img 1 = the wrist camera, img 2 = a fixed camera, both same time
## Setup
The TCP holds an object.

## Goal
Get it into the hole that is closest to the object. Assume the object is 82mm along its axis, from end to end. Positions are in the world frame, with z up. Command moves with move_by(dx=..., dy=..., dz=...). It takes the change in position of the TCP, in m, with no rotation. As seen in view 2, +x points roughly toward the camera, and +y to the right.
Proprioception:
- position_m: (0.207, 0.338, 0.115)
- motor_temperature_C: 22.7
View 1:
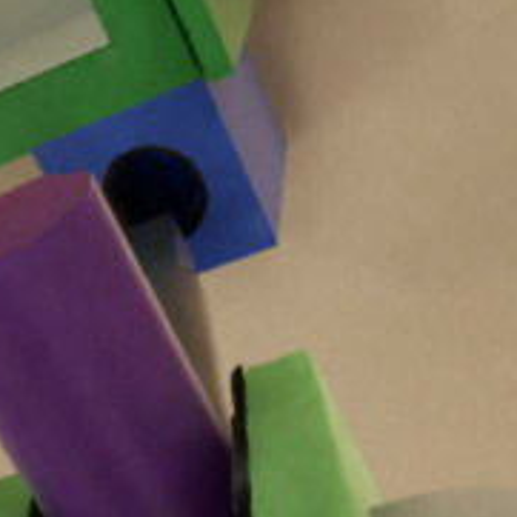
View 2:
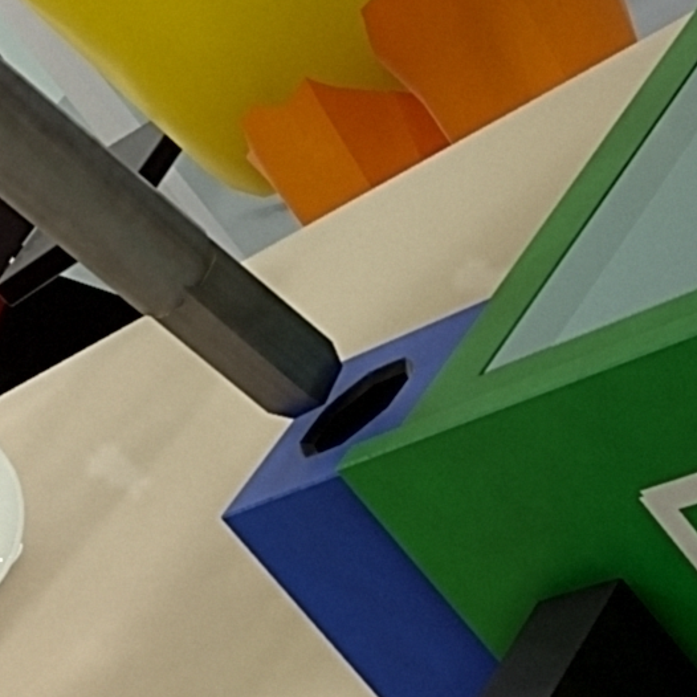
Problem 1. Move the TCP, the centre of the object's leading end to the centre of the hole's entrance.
move_by(dx=0.005, dy=0.003, dz=-0.002)

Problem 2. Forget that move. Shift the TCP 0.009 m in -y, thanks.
move_by(dx=0.000, dy=-0.009, dz=0.000)
